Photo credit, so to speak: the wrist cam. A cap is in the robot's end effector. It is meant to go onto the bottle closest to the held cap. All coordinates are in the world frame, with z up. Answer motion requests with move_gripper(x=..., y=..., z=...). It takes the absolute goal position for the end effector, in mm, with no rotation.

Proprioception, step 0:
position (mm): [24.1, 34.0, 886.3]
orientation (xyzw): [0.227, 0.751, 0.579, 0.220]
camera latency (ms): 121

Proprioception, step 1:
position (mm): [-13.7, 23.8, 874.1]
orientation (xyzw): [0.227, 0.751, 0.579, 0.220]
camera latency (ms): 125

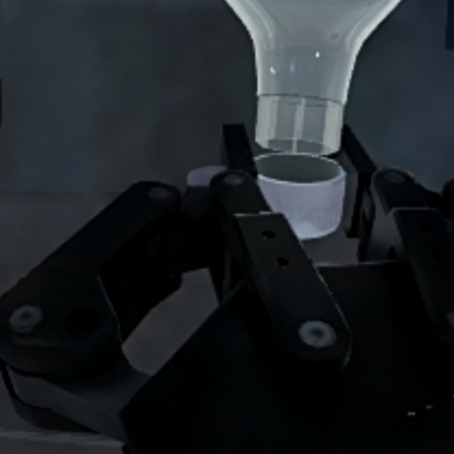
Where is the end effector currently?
[-13.7, 23.8, 874.1]
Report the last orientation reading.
[0.227, 0.751, 0.579, 0.220]
